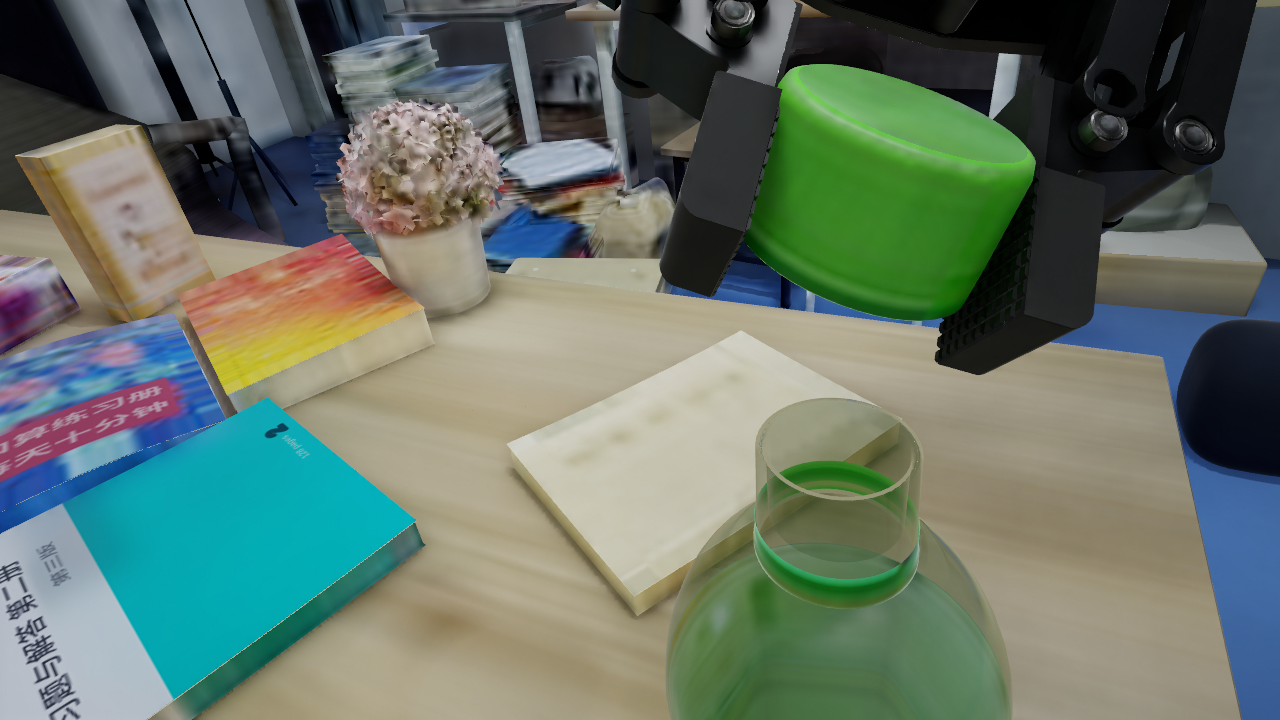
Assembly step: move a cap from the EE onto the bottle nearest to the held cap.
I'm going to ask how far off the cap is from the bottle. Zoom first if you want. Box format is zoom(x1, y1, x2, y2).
zoom(530, 40, 1090, 600)
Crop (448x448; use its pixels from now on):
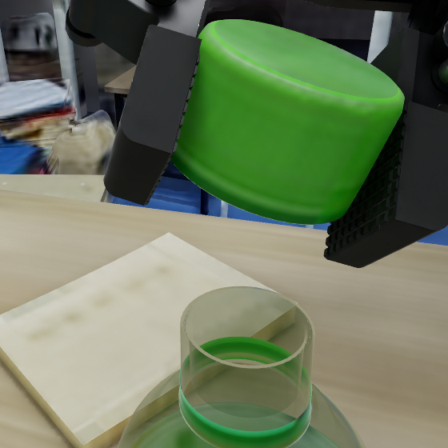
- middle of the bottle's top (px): x=245, y=325
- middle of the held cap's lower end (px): x=254, y=167
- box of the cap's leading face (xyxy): [162, 120, 347, 225]
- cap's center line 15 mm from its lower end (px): x=298, y=76
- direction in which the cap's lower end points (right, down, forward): [-0.24, 0.76, 0.60]
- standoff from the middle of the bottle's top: 33.8 mm
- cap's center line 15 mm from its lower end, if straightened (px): x=260, y=71
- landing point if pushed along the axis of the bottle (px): x=243, y=330
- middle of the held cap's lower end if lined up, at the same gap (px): x=256, y=163
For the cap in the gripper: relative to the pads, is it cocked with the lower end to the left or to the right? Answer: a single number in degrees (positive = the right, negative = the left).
-0.3
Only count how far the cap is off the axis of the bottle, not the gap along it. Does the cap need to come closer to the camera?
No.
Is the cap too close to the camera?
Yes.
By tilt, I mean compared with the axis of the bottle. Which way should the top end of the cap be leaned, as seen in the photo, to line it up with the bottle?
Left
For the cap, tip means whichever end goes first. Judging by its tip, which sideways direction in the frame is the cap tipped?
Left
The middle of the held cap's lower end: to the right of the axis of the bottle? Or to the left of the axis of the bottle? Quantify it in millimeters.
left, 0.3 mm
